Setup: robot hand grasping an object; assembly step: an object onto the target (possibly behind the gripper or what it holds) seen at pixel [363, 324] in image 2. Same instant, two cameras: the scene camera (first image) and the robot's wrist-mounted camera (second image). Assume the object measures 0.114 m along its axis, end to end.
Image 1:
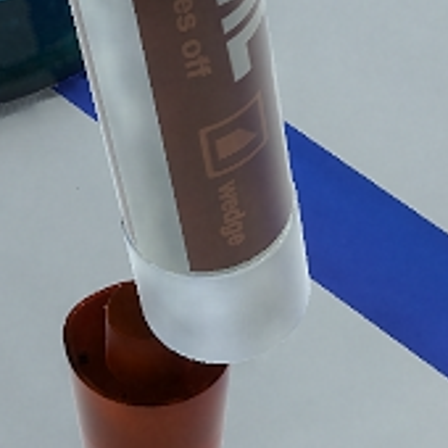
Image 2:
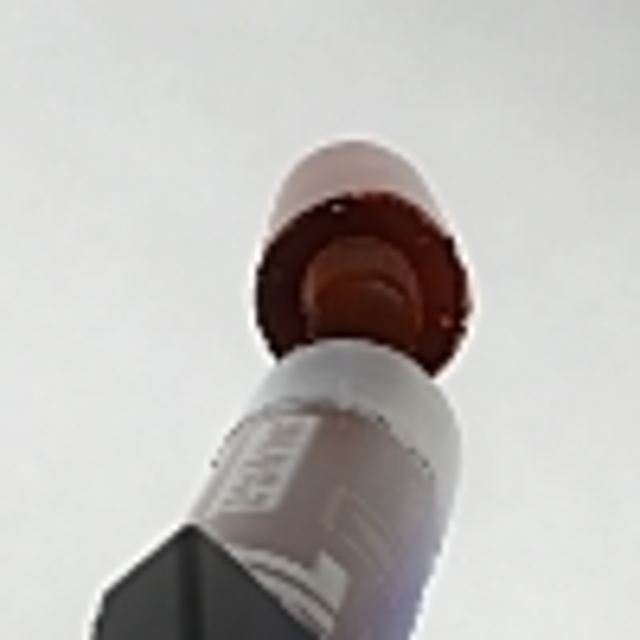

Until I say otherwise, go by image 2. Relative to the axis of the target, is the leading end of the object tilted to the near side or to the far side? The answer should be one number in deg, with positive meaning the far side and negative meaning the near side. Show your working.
Leading end at [352, 446]
30 mm back along its center line: [294, 579]
If it were straight, that would be at [363, 620]
The difference has a component of 39.3 px to the near side
At about 13.8 px/mm, that's 39.3 / 13.8 = 2.8 mm
Its rear end leans asin(2.8 / 30) = 5° that way, so its leading end points to the far side
=> +5
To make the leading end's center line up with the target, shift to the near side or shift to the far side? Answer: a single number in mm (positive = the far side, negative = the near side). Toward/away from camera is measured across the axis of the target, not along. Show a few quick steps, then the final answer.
Image 2: leading end at [352, 446], target at [363, 324]
Image 1: leading end at [225, 292], target at [148, 307]
Let g be the gap along the axis, d the offset away from image 2's camera, and s the offset to the right in image 2
s ≈ -1.6 mm
In image 2 it looks 9.6 mm out along the axis: 0.34 g + 0.94 d + 0.01 s = 9.6
In image 1 it looks 1.4 mm out along the axis: 0.65 g - 0.08 d + 0.76 s = 1.4
Solving: g = 5.1 mm, d = 8.4 mm
=> -8.4
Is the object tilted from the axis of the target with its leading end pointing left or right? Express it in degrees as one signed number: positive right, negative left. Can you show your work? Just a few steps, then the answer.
Leading end at [352, 446]
30 mm back along its center line: [294, 579]
If it were straight, that would be at [363, 620]
The difference has a component of 66.0 px left
At about 14.54 px/mm, that's 66.0 / 14.54 = 4.5 mm
Its rear end leans asin(4.5 / 30) = 9° that way, so its leading end points right
=> +9
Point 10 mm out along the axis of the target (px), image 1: [146, 245]
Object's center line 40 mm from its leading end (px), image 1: [180, 63]
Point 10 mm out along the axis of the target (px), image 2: [367, 369]
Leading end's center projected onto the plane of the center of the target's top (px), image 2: [351, 422]
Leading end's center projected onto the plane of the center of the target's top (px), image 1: [225, 323]
